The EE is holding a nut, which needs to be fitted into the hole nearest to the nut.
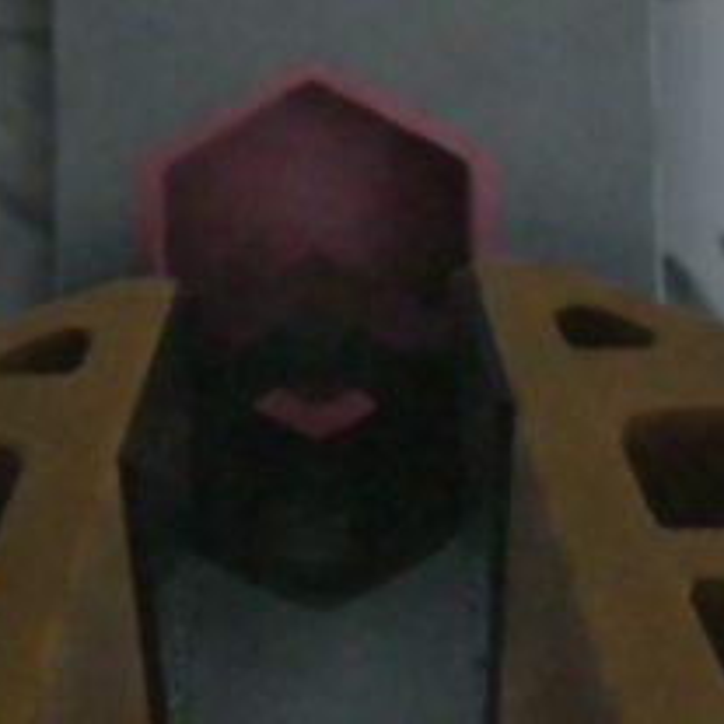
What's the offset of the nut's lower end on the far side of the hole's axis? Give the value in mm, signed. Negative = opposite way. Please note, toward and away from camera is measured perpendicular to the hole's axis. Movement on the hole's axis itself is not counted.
8
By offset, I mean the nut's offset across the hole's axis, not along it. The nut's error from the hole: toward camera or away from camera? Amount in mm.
Away from camera, 8 mm.
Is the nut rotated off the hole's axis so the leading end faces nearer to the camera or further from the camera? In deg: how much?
6.8° nearer
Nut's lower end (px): (318, 388)
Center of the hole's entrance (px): (315, 259)
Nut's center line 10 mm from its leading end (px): (317, 463)
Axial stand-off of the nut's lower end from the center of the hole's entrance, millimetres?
Unclear from nearly end-on: roughly 0 to 4 mm. A look from the side would settle it.
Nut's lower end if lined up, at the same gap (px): (314, 263)
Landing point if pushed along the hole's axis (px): (318, 382)
